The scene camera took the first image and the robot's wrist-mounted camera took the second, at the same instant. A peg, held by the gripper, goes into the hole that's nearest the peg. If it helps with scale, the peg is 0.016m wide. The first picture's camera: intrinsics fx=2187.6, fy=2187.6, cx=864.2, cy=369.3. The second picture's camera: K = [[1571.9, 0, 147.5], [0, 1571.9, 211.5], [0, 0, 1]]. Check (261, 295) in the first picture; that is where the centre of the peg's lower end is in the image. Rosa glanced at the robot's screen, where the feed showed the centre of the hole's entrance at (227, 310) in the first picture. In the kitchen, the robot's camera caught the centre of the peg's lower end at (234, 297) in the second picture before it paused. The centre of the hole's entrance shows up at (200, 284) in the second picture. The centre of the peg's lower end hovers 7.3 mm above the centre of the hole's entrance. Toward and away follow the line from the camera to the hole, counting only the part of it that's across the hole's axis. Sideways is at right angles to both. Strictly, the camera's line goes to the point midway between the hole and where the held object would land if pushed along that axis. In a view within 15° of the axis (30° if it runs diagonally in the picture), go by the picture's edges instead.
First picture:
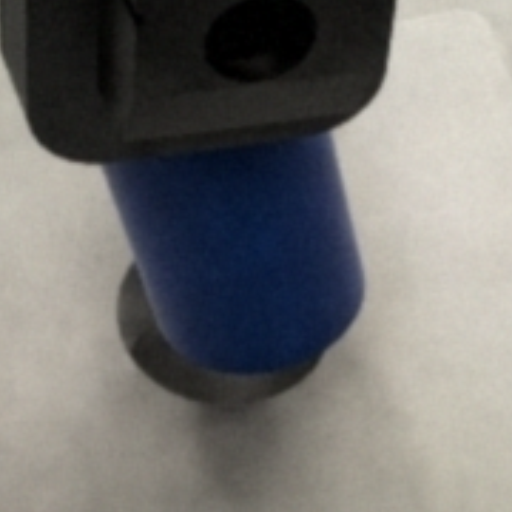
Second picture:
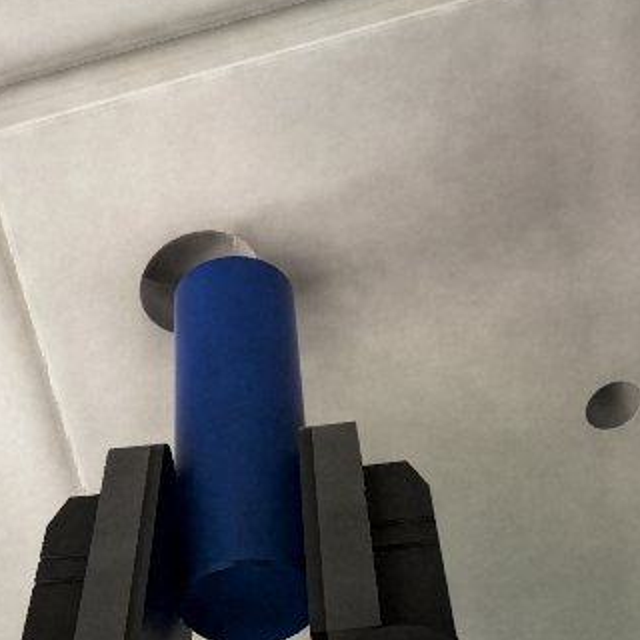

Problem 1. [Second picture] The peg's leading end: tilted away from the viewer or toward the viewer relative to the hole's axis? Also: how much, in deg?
toward, 6°

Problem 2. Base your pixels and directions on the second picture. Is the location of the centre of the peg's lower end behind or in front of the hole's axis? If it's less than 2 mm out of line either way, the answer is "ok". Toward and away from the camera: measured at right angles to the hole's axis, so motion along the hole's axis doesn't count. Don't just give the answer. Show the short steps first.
The second picture: leading end at (234, 297), hole at (200, 284)
The first picture: leading end at (261, 295), hole at (227, 310)
Let g be the gap along the axis, d the offset away from the second picture's camera, and s the offset to the right in the second picture
s ≈ 3.4 mm
In the second picture it looks 3.4 mm out along the axis: 0.57 g + 0.82 d - 0.01 s = 3.4
In the first picture it looks 1.3 mm out along the axis: 0.47 g - 0.44 d - 0.76 s = 1.3
Solving: g = 7.4 mm, d = -0.9 mm
=> ok

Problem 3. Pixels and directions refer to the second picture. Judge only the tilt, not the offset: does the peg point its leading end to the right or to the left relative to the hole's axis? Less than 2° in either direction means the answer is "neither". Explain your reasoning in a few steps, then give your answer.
Leading end at (234, 297)
30 mm back along its center line: (241, 472)
If it were straight, that would be at (296, 434)
The difference has a component of 65.6 px to the left
At about 8.46 px/mm, that's 65.6 / 8.46 = 7.8 mm
Its tail end leans asin(7.8 / 30) = 15° that way, so its leading end points to the right
=> right

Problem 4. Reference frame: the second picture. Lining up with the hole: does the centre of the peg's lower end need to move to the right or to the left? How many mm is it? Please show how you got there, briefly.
Leading end at (234, 297), hole at (200, 284)
Gap along the axis ≈ 7.3 mm
Pushed straight in, it lands at (221, 269)
Its miss has a component of 24.6 px to the right
Scale that way ≈ 7.26 px/mm
Offset = 24.6 / 7.26 = 3.4 mm
=> left, 3.4 mm
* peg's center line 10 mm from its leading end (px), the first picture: (237, 212)
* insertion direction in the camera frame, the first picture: [-0.27, 0.45, 0.85]
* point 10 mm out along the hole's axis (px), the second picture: (217, 324)
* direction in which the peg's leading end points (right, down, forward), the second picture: [0.01, -0.65, 0.76]
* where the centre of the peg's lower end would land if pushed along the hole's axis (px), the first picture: (258, 339)

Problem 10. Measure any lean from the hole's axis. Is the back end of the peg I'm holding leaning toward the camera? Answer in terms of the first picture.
No.

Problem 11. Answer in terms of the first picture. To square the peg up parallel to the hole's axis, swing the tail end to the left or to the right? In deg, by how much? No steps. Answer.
right, 13°

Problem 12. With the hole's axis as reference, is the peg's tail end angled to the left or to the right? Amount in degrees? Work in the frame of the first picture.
left, 13°
